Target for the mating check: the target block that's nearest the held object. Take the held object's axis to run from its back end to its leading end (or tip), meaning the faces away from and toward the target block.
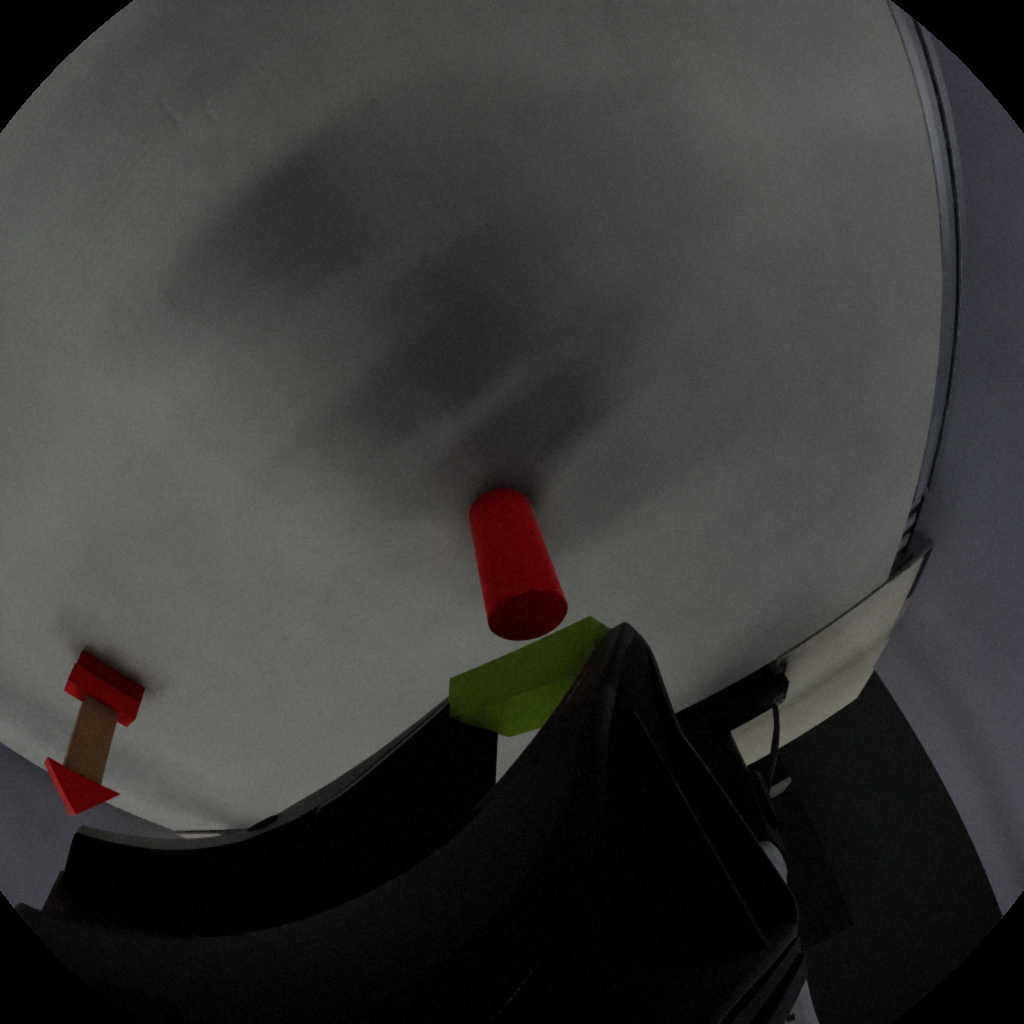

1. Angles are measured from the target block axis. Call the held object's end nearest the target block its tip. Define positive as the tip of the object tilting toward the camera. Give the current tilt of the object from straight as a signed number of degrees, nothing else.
4
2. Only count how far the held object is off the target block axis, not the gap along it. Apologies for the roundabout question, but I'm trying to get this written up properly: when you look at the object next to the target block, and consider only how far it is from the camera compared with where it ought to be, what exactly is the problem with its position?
It's too far from the camera
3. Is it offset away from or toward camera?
Away
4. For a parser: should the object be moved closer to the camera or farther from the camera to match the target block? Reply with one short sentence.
It should be moved closer to the camera.
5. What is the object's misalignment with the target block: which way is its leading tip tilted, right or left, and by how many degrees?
Right, 11 degrees
